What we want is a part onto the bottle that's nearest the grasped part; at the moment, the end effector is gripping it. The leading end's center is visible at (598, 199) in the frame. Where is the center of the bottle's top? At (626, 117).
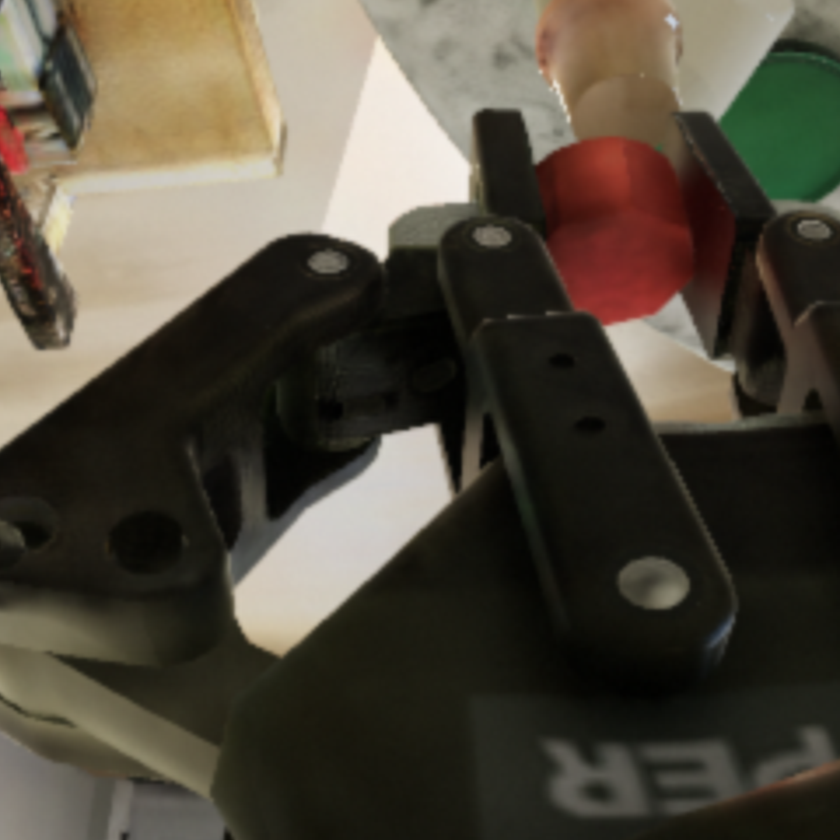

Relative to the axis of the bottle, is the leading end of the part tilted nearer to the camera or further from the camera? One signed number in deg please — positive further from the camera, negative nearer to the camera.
0
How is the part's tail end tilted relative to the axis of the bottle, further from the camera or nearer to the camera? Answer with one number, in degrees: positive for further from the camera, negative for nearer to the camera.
0
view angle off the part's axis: 45°
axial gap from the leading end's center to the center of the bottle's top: 20 mm
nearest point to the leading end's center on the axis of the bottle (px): (645, 206)
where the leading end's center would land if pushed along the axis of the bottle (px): (582, 110)
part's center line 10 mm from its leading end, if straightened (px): (606, 249)
